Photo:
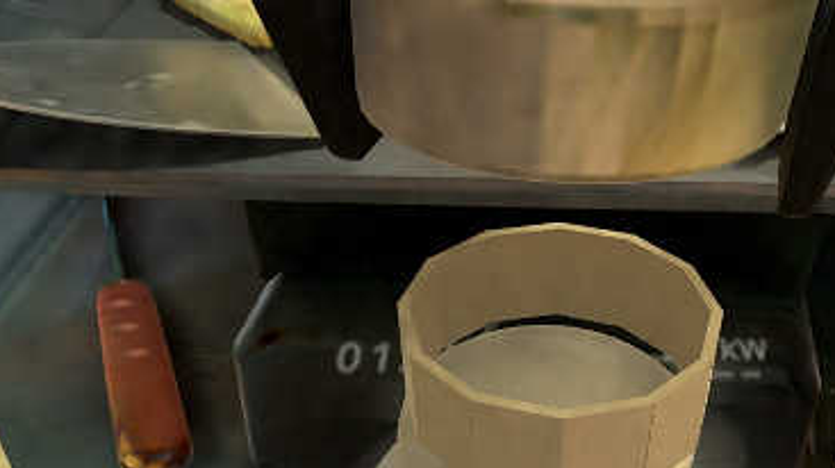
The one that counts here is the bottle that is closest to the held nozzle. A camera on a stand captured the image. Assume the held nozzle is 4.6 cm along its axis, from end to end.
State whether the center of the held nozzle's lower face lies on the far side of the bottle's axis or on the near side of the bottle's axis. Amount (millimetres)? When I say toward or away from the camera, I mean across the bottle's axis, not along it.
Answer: 3 mm to the far side
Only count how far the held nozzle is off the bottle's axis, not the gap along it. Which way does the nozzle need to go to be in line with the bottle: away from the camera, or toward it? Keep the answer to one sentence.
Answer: It needs to go toward the camera.
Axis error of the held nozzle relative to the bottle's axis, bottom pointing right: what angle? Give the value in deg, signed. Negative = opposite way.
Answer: 1
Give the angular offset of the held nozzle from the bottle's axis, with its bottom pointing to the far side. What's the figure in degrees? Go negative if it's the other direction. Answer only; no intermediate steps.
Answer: -1
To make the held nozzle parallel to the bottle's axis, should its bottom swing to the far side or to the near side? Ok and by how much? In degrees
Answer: 1° to the far side
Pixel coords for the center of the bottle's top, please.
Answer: (561, 307)
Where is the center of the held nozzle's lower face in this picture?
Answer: (573, 101)
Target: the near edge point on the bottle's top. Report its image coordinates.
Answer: (556, 417)
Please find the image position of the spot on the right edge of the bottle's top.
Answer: (722, 315)
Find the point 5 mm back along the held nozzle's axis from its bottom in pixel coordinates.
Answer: (574, 54)
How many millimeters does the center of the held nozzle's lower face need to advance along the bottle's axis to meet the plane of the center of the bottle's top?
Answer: 25 mm
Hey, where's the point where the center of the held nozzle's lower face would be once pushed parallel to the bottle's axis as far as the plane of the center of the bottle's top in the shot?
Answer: (564, 295)
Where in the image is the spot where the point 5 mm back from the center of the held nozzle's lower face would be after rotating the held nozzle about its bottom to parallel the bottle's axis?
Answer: (575, 54)
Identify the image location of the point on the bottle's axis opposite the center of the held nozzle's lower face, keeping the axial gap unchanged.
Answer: (569, 112)
